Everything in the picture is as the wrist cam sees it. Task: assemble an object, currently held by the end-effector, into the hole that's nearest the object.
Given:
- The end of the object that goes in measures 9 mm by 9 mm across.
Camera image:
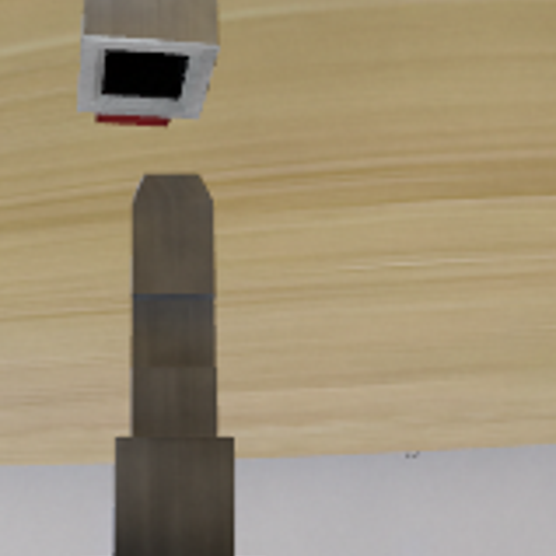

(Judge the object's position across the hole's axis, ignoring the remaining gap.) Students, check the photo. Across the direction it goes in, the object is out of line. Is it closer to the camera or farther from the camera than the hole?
Farther

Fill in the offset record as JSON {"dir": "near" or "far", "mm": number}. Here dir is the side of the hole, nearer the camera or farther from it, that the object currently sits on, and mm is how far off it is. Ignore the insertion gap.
{"dir": "far", "mm": 6.8}

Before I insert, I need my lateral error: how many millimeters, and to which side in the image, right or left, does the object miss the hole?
3.1 mm, right

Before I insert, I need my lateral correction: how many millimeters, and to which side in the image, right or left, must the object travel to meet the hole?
3.1 mm, left

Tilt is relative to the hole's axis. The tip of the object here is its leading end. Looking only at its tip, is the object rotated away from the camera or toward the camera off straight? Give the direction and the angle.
Toward the camera, 3°

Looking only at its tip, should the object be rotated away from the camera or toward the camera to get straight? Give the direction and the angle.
Away from the camera, 3°

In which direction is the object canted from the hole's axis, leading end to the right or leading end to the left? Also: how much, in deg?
0°
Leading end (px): (171, 183)
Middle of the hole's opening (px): (144, 81)
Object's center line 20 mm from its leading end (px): (173, 350)
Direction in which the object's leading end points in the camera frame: [0.01, -0.98, 0.20]
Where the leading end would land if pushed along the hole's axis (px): (171, 113)
